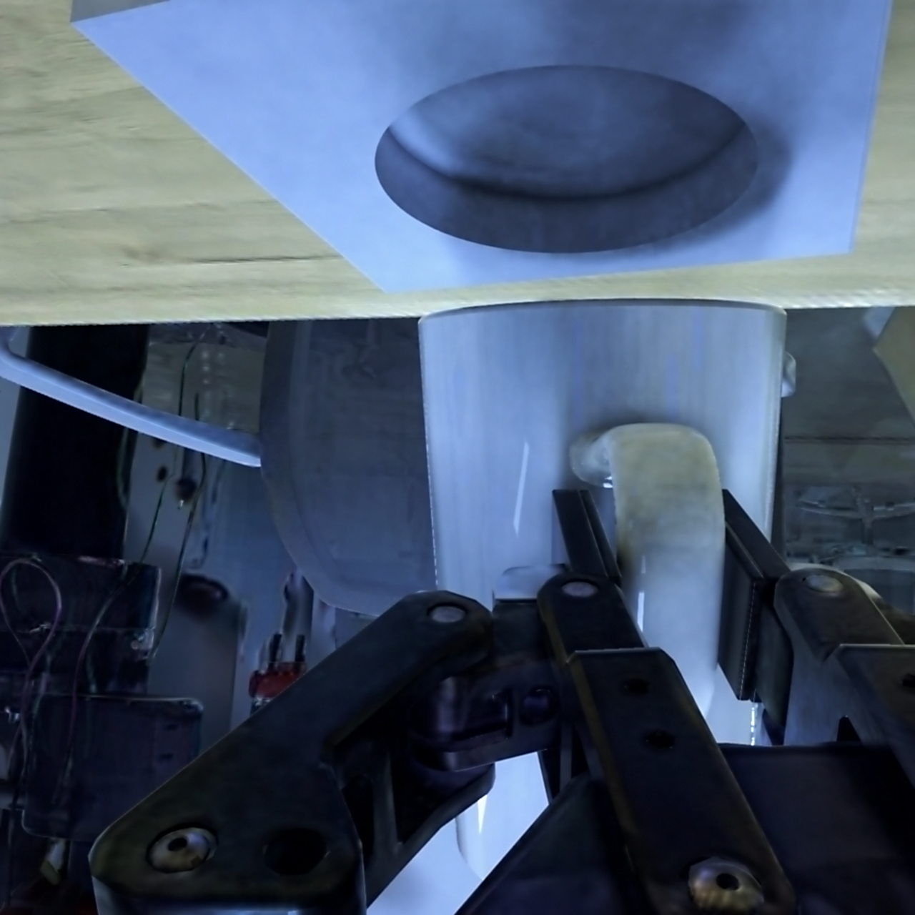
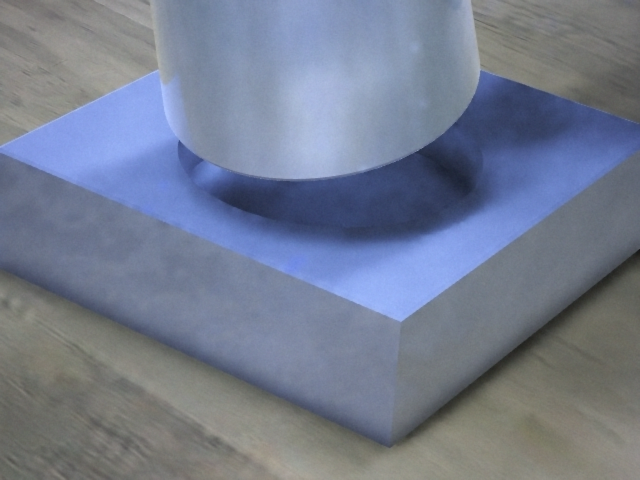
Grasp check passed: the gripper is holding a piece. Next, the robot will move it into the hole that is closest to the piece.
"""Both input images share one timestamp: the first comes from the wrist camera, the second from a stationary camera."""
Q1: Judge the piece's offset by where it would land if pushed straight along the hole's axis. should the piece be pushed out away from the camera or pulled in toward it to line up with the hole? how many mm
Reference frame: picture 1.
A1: pulled in toward the camera, 13.2 mm

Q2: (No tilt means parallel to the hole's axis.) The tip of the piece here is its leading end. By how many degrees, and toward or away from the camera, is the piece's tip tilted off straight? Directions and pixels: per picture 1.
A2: 14 degrees, toward the camera.

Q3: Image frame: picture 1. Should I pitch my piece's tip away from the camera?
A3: Yes.

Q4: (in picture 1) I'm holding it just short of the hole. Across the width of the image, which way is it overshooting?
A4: To the right.
